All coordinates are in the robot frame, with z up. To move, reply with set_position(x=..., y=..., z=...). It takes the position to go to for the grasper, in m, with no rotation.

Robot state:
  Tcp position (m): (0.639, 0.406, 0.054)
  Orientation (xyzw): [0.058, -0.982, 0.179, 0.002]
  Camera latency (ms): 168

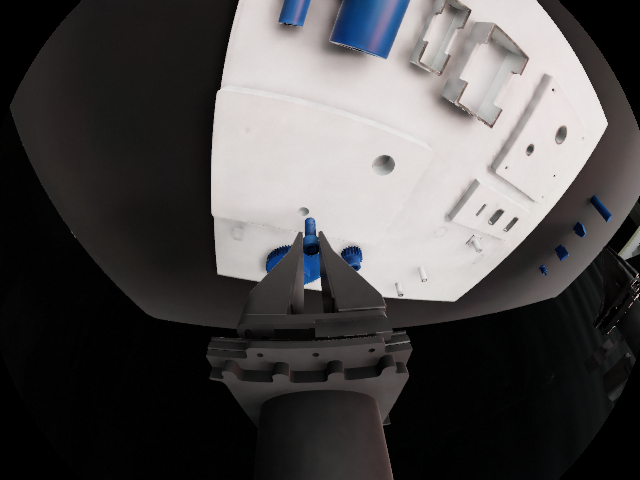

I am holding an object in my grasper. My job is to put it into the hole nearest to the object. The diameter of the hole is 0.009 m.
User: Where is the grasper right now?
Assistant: (0.639, 0.406, 0.054)

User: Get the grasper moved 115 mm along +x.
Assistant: set_position(x=0.754, y=0.406, z=0.054)

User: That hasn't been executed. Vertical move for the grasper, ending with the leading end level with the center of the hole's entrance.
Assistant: set_position(x=0.639, y=0.406, z=0.041)
